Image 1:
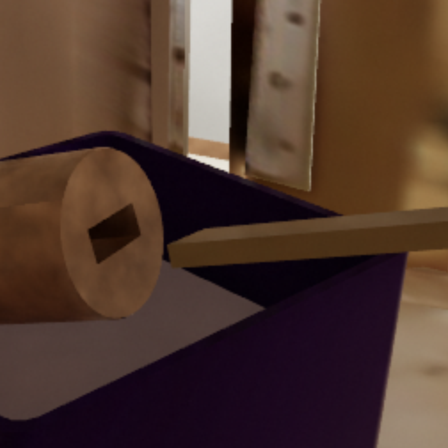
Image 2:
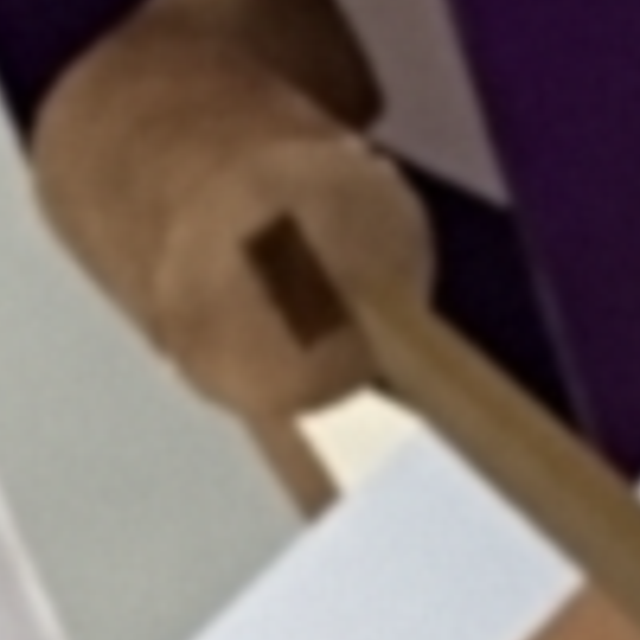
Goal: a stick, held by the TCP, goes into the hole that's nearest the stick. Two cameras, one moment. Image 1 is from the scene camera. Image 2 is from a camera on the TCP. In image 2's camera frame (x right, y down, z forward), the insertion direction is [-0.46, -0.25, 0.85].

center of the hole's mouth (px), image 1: (115, 232)
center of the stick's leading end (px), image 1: (188, 247)
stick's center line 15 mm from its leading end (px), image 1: (293, 239)
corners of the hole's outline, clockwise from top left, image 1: (87, 230), (132, 202), (141, 235), (97, 264)
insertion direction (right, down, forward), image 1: [-0.86, 0.10, 0.50]
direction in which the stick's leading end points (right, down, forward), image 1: [-0.85, 0.10, 0.51]
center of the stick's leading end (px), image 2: (388, 333)
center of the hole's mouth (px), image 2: (295, 281)
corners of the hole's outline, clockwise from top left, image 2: (237, 243), (289, 208), (353, 318), (302, 353)
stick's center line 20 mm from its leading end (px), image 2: (496, 432)
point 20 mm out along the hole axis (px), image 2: (391, 368)
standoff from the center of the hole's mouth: 12.0 mm
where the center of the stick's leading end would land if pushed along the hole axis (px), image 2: (331, 283)
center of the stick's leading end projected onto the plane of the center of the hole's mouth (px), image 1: (112, 254)
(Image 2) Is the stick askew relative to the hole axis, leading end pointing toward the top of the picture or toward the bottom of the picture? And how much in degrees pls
0.9° up
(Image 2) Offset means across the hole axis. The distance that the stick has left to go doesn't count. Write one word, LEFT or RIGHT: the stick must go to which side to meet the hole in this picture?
LEFT
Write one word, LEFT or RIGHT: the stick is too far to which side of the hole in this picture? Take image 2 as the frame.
RIGHT
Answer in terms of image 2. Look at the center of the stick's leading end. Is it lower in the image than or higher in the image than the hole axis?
lower
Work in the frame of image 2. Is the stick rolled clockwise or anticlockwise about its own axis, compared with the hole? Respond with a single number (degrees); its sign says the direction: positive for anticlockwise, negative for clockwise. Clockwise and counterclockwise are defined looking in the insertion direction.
-7.8
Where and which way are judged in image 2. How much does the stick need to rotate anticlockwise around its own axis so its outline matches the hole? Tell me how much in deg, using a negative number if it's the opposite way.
+7.8
